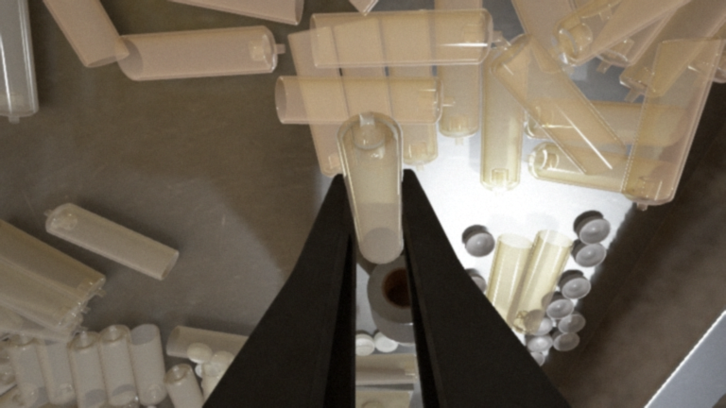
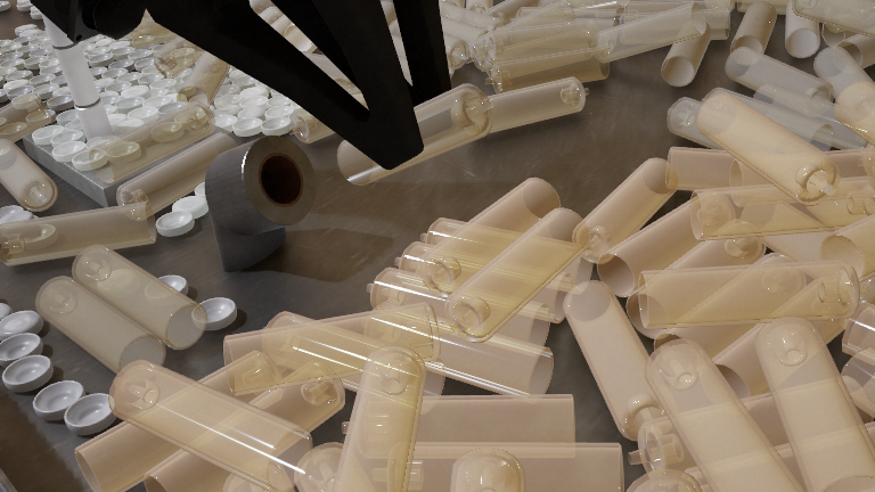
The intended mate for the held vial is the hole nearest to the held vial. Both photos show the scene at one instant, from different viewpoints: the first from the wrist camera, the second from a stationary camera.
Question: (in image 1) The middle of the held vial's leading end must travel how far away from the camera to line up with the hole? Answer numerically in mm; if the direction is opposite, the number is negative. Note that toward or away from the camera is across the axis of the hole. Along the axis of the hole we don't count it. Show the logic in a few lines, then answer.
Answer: Image 1: leading end at x=381, y=244, hole at x=404, y=287
Image 2: leading end at x=355, y=162, hole at x=281, y=179
Let g be the gap along the axis, d the offset away from image 1's camera, and s the offset to the right in image 1
s ≈ -6.8 mm
In image 1 it looks 13.7 mm out along the axis: 0.43 g + 0.9 d + 0.05 s = 13.7
In image 2 it looks 22.1 mm out along the axis: 0.64 g + 0.15 d - 0.76 s = 22.1
Solving: g = 25.7 mm, d = 3.3 mm
So: -3.3

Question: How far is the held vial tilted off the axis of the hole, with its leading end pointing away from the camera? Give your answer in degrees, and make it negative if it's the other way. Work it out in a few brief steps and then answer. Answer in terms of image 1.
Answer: If it were straight, the held vial would be seen about 33° from end-on
It's seen about 29° from end-on
Its back end leans 33 - 29 = 4° nearer to the camera, so its leading end points further from the camera
So: 4

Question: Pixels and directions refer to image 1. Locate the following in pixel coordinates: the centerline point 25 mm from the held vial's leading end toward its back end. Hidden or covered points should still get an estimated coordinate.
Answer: x=375, y=199

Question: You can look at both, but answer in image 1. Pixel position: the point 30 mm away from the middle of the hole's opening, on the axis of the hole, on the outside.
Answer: x=402, y=243

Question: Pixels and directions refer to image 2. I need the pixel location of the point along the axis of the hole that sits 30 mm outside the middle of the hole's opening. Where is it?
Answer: x=345, y=158

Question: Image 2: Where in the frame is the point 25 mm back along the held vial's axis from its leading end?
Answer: x=413, y=137

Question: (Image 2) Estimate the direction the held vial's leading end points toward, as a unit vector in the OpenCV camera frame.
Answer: [-0.69, 0.21, 0.69]

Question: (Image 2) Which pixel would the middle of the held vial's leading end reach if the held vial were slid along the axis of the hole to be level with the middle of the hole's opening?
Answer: x=300, y=179

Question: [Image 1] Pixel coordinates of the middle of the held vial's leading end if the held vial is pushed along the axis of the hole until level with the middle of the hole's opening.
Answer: x=385, y=280
